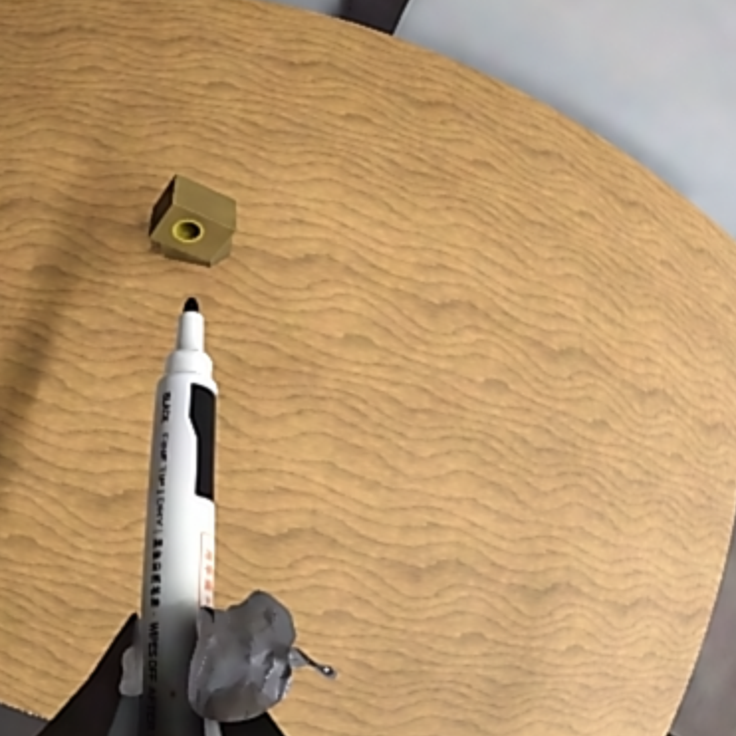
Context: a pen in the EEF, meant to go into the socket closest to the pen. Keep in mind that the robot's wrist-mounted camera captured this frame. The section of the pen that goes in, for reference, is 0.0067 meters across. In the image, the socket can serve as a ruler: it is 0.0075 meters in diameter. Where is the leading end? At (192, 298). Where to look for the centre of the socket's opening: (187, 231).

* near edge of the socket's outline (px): (188, 221)
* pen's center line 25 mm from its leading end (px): (187, 376)
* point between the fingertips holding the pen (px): (178, 637)
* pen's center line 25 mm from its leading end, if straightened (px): (187, 376)
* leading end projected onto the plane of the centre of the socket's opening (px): (195, 240)
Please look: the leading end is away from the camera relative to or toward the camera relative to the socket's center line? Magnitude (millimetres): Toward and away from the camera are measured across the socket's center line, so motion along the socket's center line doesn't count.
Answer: 3.6 mm away
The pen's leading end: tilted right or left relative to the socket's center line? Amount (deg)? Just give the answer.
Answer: 0°
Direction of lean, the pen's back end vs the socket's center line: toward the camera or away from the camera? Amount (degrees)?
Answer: 0°
